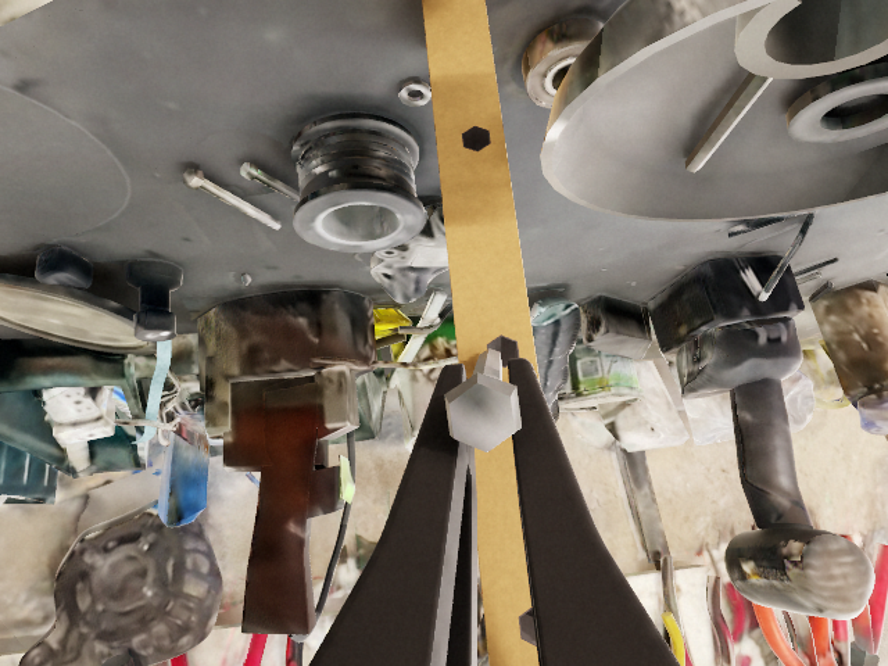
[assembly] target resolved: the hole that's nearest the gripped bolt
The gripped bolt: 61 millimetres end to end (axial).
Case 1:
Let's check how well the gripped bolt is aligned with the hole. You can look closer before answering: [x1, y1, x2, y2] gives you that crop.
[400, 260, 560, 420]
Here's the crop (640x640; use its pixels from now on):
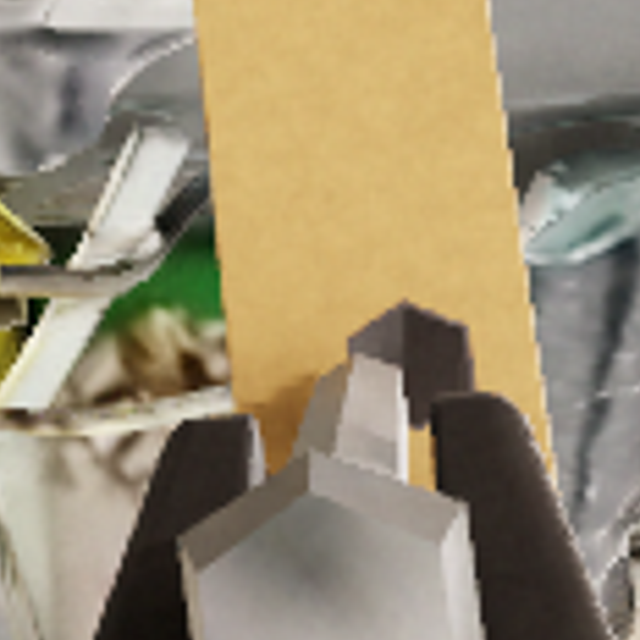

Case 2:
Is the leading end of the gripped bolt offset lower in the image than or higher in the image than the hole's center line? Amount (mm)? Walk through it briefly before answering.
Leading end at (361,397), hole at (411,365)
Gap along the axis ≈ 1.7 mm
Pushed straight in, it lands at (362,404)
Its miss has a component of 38.0 px down in the image
Scale that way ≈ 16.99 px/mm
Offset = 38.0 / 16.99 = 2.2 mm
=> Lower, 2.2 mm

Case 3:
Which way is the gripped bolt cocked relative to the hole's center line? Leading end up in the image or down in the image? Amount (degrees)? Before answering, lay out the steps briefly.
Leading end at (361,397)
50 mm back along its center line: (337,561)
If it were straight, that would be at (334,60)
The difference has a component of 476.3 px down in the image
At about 27.69 px/mm, that's 476.3 / 27.69 = 17.2 mm
Its rear end leans asin(17.2 / 50) = 20° that way, so its leading end points up in the image
=> Up, 20°

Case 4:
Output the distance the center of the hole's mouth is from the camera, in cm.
13.0 cm
